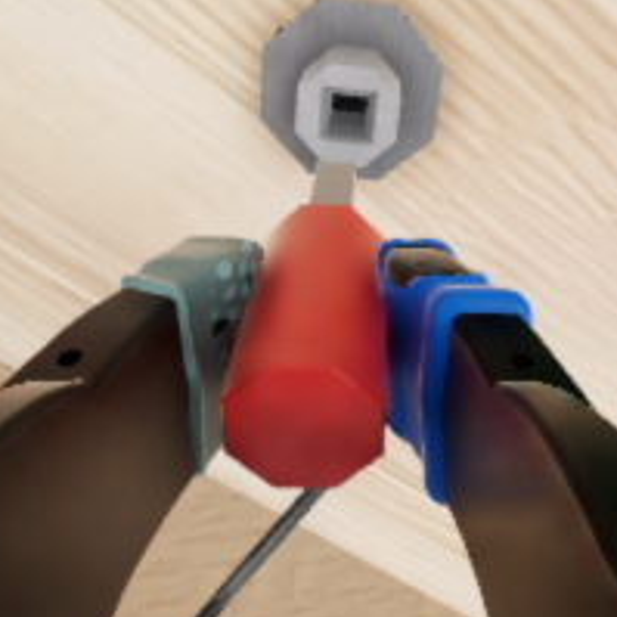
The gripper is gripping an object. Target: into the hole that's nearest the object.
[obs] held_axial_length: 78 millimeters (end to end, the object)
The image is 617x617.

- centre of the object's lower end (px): (336, 176)
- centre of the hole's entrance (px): (347, 116)
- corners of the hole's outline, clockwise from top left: (323, 88), (375, 94), (370, 143), (319, 138)
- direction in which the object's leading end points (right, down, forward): [-0.04, -0.48, 0.88]
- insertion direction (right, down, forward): [-0.04, -0.45, 0.89]
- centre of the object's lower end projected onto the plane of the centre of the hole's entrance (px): (344, 129)
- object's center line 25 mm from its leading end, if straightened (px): (328, 227)
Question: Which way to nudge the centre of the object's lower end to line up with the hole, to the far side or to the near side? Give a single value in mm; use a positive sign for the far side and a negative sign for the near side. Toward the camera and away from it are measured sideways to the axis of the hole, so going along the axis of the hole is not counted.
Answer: -3.3
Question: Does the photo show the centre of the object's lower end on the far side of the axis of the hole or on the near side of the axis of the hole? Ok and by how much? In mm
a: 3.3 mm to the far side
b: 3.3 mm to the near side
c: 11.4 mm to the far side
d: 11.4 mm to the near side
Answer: a
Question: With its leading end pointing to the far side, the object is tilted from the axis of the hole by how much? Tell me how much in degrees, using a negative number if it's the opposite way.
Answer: -1
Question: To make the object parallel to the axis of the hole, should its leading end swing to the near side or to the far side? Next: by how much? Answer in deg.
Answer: far side, 1°
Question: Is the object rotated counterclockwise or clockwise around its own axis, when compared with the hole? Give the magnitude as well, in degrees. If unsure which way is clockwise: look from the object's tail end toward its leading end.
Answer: counterclockwise, 5°
